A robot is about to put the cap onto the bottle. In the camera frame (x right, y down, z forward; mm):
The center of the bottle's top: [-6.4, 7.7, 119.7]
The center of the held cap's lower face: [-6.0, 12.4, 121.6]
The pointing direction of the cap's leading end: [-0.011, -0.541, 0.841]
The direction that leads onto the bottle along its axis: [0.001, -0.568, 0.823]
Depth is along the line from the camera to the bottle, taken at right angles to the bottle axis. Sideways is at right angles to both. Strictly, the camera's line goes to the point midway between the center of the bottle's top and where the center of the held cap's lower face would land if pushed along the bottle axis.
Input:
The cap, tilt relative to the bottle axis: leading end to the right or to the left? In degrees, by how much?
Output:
1 deg left

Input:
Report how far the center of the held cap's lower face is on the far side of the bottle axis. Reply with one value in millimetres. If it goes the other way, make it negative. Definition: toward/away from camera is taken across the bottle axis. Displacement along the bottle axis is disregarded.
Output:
5

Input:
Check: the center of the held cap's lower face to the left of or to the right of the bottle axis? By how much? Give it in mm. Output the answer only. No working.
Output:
1 mm right

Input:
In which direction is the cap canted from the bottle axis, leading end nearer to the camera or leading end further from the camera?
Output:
further
